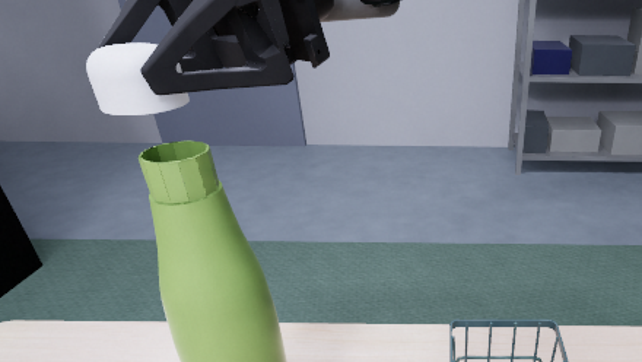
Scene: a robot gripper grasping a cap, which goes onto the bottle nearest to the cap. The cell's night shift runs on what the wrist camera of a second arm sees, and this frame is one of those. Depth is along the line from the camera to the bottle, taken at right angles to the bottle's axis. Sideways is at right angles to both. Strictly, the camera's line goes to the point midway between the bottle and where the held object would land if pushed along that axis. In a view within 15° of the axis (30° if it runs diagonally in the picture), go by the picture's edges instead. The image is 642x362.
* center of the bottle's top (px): (174, 151)
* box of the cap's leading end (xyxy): [101, 94, 189, 115]
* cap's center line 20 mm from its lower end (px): (134, 67)
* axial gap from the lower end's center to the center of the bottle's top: 27.1 mm
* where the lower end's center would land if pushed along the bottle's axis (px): (161, 150)
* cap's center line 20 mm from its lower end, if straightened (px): (134, 67)
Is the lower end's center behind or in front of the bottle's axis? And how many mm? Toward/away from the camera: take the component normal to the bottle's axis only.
Can't tell exactly from this view: somewhere between 4.0 mm behind and 15.0 mm behind. A closer look or another angle would help.
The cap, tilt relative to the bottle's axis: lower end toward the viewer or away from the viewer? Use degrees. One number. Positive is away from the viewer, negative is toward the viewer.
0
